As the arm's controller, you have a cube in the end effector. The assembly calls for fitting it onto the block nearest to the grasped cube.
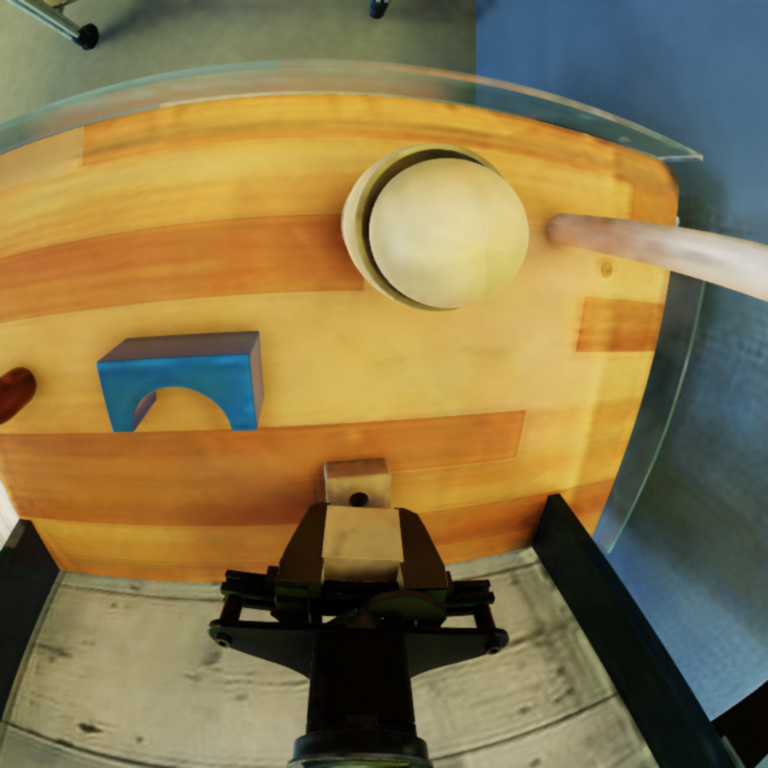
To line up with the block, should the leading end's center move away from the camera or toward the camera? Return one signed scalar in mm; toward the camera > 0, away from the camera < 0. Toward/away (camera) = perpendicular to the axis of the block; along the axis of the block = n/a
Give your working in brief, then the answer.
Leading end at (360, 531), block at (359, 501)
Gap along the axis ≈ 17.1 mm
Pushed straight on, it lands at (355, 505)
Its miss has a component of 3.7 px away from the camera
Scale that way ≈ 1.58 px/mm
Offset = 3.7 / 1.58 = 2.3 mm
Answer: +2.3
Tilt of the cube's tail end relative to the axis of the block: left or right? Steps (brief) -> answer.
Leading end at (360, 531)
20 mm back along its center line: (360, 565)
If it were straight, that would be at (367, 565)
The difference has a component of 6.9 px left
At about 2.51 px/mm, that's 6.9 / 2.51 = 2.7 mm
Its tail end leans asin(2.7 / 20) = 8° that way, so its leading end points right
Answer: left
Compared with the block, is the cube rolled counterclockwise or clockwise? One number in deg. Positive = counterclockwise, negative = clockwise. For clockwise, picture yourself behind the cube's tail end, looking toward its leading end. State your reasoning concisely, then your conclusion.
Across its leading end, its midline runs from (326, 529) to (394, 532)
Matched to the block, that would run from (327, 530) to (394, 530)
So it's rolled about 4° clockwise
Answer: -4
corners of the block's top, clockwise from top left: (325, 479), (392, 473), (390, 520), (328, 526)
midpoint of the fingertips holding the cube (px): (360, 527)
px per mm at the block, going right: 2.1
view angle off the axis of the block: 41°
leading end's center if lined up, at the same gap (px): (364, 526)
